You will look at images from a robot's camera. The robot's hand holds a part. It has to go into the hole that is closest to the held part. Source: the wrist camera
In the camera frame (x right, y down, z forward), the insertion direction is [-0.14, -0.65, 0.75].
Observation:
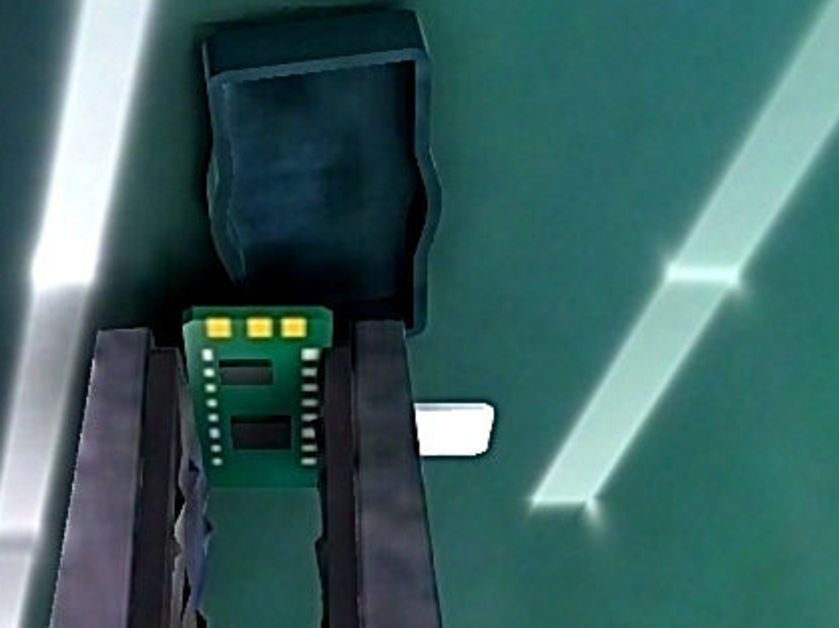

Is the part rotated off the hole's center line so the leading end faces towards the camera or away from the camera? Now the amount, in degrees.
Towards, 5°
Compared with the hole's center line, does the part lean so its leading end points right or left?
Right
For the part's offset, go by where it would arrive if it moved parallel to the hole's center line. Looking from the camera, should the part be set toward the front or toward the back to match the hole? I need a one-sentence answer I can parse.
It should be set toward the front.
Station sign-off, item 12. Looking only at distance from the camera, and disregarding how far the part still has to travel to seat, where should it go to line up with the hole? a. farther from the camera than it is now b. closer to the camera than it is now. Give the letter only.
b
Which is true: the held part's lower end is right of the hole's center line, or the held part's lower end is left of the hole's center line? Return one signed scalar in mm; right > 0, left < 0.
-7.3
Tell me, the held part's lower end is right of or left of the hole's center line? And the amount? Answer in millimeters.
Left, 7.3 mm
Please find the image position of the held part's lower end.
(261, 397)
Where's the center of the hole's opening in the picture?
(327, 217)
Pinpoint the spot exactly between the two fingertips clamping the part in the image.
(259, 409)
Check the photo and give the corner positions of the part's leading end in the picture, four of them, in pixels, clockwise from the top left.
(182, 305), (332, 304), (326, 474), (201, 474)
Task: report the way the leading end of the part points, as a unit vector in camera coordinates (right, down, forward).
[0.00, -0.73, 0.69]
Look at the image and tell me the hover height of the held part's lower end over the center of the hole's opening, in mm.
2.4 mm
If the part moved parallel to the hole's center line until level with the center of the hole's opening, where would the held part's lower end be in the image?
(257, 371)
